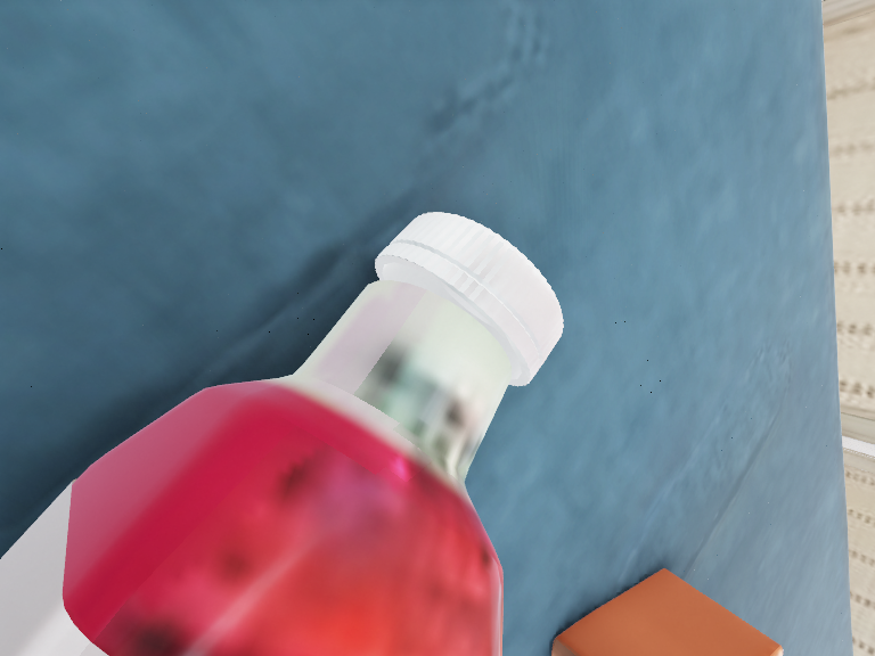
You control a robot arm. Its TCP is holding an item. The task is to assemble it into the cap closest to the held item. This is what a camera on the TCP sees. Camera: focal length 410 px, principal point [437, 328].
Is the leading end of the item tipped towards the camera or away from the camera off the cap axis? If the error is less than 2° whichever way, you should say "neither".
Away
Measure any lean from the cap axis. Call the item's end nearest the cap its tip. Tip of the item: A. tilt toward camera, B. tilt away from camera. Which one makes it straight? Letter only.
A
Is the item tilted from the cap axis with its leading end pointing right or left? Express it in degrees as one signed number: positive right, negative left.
-6.9
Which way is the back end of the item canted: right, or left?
It's canted right.
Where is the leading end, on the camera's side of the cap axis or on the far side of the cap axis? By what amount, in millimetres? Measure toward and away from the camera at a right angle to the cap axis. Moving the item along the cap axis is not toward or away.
Camera's side, 2 mm
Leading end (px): [434, 338]
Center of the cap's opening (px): [449, 324]
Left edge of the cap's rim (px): [382, 269]
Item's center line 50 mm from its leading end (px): [264, 605]
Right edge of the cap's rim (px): [515, 380]
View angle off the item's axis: 67.4°
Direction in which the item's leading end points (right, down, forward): [0.49, -0.77, 0.41]
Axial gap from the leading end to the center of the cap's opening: 5 mm
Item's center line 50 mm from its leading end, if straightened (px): [245, 565]
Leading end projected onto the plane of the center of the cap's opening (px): [449, 321]
